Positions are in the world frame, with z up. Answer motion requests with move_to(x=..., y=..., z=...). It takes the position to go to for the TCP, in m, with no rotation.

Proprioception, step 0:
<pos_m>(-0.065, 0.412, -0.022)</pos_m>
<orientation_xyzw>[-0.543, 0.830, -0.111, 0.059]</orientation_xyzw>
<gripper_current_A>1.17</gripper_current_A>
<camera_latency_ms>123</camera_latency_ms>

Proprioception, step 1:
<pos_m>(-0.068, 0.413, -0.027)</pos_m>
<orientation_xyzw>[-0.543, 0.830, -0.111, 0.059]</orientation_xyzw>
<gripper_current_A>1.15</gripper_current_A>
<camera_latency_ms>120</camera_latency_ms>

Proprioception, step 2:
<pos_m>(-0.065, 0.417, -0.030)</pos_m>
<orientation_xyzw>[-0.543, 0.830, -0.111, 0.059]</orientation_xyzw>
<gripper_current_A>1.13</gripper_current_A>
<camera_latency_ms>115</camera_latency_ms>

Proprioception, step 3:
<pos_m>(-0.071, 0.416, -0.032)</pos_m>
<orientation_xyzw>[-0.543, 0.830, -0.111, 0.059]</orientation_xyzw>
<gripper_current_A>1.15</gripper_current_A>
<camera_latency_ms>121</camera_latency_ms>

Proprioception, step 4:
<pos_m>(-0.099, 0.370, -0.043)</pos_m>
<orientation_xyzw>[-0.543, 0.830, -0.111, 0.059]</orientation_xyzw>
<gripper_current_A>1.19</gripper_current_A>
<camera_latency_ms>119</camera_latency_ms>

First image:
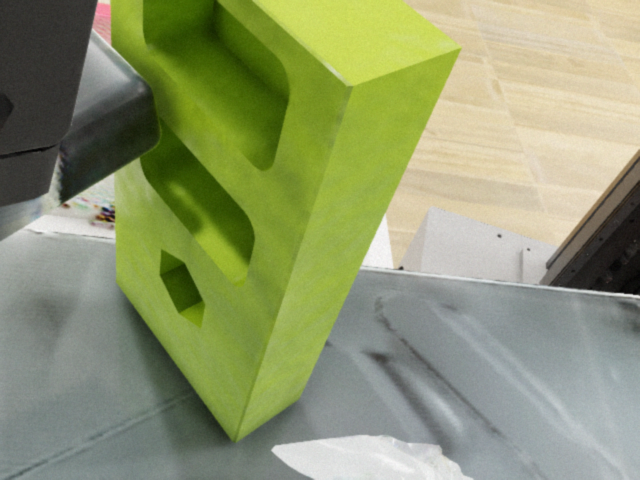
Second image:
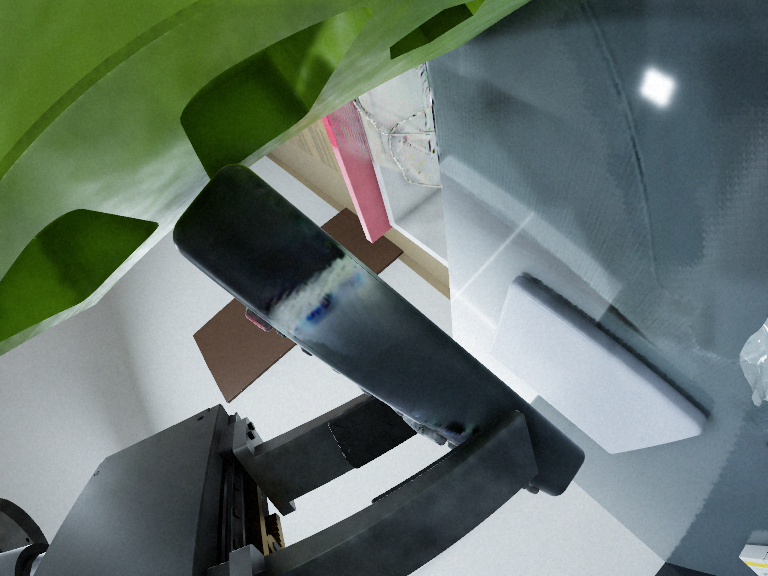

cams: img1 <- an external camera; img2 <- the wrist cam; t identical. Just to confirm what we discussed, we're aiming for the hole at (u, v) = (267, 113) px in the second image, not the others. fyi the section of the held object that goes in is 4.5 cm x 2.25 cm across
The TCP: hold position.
move_to(x=-0.099, y=0.370, z=-0.043)
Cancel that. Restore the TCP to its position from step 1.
move_to(x=-0.068, y=0.413, z=-0.027)
